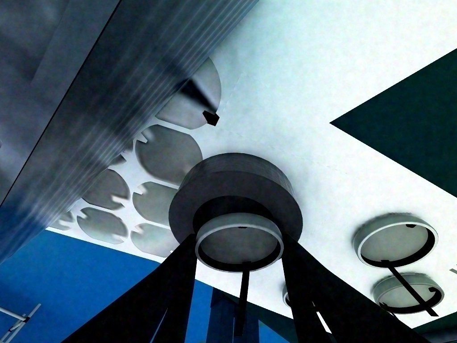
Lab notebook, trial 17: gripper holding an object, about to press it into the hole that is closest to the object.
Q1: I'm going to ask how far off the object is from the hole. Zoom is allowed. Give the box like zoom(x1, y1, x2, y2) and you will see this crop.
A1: zoom(120, 113, 350, 343)
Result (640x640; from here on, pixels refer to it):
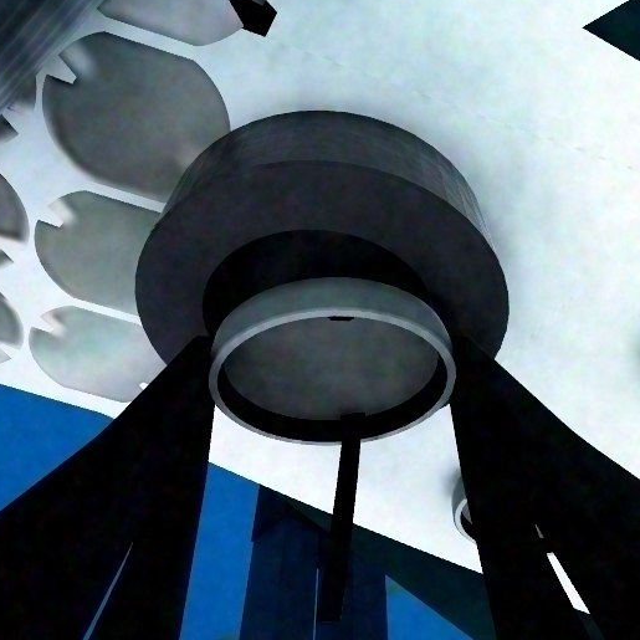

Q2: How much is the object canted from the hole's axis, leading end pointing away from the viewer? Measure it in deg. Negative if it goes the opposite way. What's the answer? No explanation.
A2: -7

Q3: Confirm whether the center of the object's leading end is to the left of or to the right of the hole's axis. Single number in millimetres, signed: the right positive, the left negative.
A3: 3.1

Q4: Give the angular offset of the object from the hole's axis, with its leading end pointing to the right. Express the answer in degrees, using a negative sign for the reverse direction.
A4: -6

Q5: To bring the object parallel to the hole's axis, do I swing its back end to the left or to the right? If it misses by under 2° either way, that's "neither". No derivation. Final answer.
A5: left

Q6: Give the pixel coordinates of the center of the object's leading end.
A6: (329, 346)

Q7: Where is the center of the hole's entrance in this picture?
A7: (316, 322)

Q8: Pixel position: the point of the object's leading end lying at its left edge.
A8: (217, 345)

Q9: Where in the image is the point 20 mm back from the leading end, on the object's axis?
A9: (335, 446)

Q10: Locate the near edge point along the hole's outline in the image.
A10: (321, 229)

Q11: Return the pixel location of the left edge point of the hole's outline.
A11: (202, 312)

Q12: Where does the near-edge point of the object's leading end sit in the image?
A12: (337, 270)

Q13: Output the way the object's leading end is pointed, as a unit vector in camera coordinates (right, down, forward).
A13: [-0.01, -0.60, 0.80]

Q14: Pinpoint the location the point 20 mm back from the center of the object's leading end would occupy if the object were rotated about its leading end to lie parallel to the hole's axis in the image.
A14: (324, 438)

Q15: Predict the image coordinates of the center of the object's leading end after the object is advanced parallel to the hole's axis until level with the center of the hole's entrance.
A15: (330, 323)
